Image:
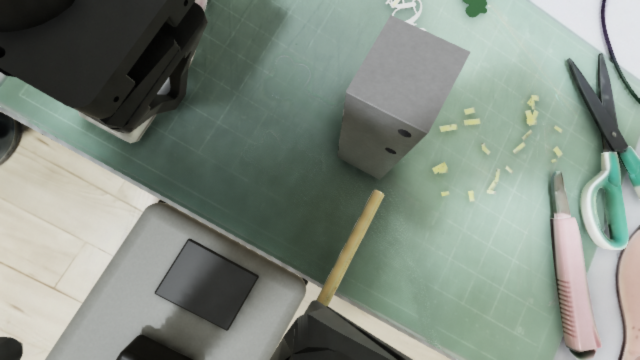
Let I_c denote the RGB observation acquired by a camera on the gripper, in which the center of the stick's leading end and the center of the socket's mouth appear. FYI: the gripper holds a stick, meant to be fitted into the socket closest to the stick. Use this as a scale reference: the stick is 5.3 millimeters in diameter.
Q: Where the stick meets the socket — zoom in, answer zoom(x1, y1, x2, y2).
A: zoom(320, 120, 480, 280)
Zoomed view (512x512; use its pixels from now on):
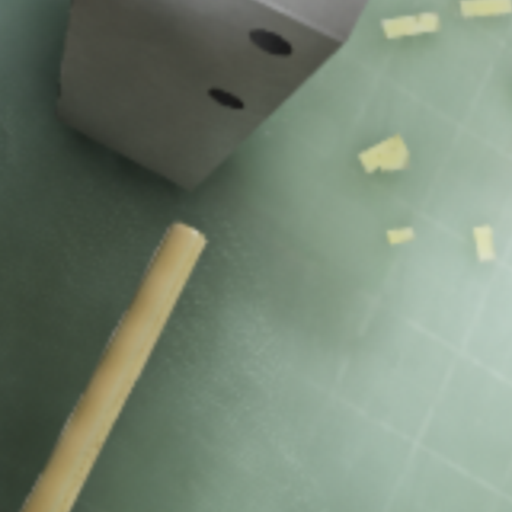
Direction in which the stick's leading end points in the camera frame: [0.48, -0.86, 0.17]
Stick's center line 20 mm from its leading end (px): (122, 360)
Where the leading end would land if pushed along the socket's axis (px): (273, 72)
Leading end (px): (189, 230)
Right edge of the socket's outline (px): (292, 52)
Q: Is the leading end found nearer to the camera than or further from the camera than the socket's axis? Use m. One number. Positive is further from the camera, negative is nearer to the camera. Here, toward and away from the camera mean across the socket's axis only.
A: 0.008
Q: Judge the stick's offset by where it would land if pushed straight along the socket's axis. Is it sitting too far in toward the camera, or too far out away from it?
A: Too far out away from it
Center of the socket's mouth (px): (270, 42)
